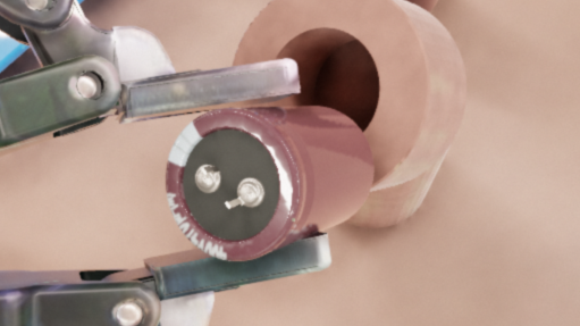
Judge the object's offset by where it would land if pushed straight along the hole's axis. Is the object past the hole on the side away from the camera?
No

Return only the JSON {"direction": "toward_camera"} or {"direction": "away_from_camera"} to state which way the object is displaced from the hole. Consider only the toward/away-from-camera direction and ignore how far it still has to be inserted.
{"direction": "toward_camera"}

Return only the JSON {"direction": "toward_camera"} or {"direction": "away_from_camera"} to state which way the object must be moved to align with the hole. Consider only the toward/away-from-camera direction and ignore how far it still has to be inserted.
{"direction": "away_from_camera"}

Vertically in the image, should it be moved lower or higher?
Higher

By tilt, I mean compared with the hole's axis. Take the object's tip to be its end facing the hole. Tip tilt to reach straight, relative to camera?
2.7° toward the camera.
